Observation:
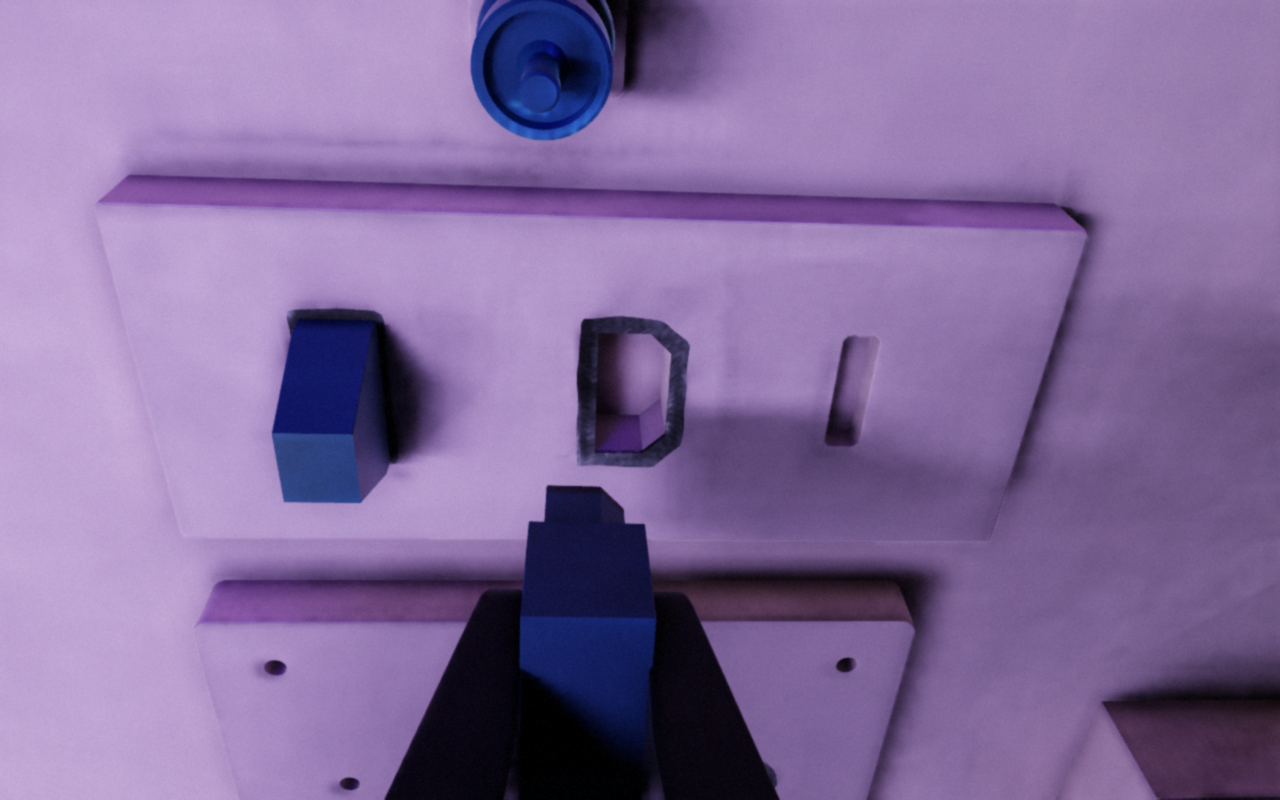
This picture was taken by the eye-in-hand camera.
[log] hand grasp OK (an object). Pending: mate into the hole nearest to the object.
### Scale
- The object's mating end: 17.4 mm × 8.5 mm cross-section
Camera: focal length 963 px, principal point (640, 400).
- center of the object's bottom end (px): (583, 554)
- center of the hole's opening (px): (632, 395)
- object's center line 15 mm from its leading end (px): (583, 638)
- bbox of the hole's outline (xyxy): [594, 332, 671, 453]
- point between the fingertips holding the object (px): (570, 612)
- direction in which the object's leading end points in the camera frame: [-0.06, -0.41, 0.91]
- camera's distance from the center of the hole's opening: 12.6 cm
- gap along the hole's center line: 24 mm
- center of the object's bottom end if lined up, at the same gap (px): (642, 514)
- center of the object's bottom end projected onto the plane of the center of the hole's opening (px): (582, 431)
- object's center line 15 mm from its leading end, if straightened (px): (583, 656)
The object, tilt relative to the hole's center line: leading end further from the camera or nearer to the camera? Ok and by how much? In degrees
9 degrees further
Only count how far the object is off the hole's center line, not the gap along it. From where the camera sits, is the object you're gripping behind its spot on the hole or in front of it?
Behind
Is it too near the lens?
No
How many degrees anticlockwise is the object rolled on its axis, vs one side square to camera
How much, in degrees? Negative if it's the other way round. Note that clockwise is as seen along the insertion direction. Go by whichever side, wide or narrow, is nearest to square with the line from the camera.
-2
